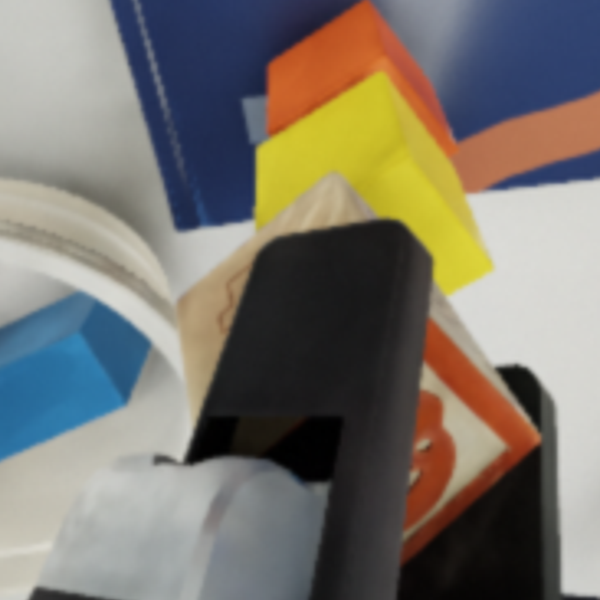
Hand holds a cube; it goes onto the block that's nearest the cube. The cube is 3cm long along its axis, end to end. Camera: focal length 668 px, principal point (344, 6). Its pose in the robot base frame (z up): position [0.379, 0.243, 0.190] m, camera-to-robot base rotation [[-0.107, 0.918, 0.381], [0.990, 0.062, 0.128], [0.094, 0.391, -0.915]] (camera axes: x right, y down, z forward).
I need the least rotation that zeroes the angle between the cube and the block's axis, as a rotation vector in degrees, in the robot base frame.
[13, 6, 0]
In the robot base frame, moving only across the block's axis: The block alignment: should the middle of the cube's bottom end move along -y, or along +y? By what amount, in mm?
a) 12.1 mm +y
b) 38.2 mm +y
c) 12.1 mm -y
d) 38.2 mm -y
a
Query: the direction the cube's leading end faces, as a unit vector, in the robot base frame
[0.11, -0.22, -0.97]
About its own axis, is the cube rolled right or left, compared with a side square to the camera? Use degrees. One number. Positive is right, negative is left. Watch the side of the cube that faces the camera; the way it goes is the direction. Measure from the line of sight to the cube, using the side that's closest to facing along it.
-18
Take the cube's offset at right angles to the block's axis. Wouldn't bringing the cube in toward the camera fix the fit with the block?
No
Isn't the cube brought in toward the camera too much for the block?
Yes
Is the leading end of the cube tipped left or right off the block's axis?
Left
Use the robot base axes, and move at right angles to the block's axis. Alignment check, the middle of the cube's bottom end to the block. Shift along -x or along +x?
+x
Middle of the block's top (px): (378, 262)
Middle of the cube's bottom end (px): (311, 289)
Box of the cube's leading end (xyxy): [167, 164, 434, 402]
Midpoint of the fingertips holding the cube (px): (414, 316)
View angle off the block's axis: 45 degrees
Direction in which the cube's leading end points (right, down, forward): [-0.32, -0.29, 0.90]
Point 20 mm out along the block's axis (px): (398, 368)
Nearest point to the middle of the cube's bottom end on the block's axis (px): (386, 306)
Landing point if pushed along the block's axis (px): (308, 245)
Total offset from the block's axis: 12.5 mm
